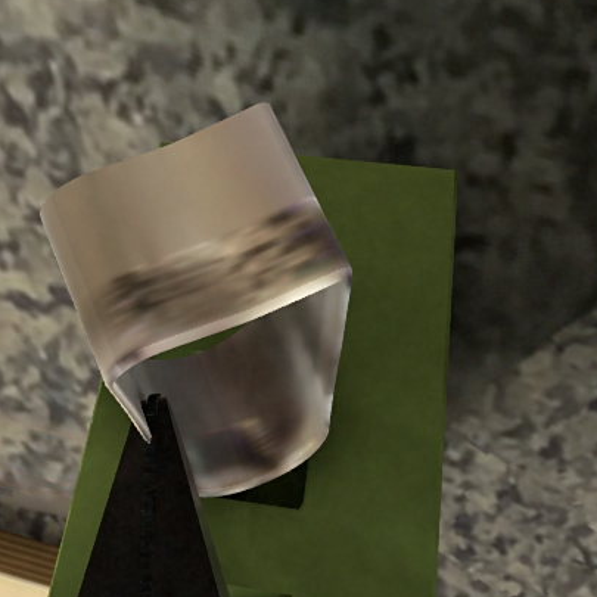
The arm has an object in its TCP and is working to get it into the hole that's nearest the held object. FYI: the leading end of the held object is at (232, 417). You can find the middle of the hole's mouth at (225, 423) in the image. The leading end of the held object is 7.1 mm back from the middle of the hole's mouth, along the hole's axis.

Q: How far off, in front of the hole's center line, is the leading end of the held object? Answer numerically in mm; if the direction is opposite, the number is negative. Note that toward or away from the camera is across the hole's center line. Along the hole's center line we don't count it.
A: 3.6

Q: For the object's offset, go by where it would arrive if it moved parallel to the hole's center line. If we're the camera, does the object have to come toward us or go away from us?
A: away from us

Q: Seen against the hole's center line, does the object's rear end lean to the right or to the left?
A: Left

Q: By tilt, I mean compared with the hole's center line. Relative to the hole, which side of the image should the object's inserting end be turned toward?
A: Left

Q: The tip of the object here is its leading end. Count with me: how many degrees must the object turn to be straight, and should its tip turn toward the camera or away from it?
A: 16 degrees, toward the camera.

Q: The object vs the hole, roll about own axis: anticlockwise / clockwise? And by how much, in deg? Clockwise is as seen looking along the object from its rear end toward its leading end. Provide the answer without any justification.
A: Anticlockwise, 30°

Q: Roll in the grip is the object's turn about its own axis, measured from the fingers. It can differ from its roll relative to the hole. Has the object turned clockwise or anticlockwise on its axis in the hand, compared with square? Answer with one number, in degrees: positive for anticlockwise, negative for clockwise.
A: 17

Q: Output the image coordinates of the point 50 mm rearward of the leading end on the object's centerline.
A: (190, 261)

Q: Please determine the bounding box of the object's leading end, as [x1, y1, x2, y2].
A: [171, 339, 295, 499]

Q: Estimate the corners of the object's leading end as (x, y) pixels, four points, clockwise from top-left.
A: (171, 366), (236, 339), (295, 471), (227, 499)

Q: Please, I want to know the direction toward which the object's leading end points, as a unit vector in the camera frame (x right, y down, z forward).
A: [0.19, 0.38, 0.91]

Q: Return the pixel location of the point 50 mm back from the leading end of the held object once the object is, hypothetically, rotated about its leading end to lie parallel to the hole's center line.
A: (240, 145)

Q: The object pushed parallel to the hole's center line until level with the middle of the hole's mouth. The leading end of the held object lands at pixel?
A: (231, 446)
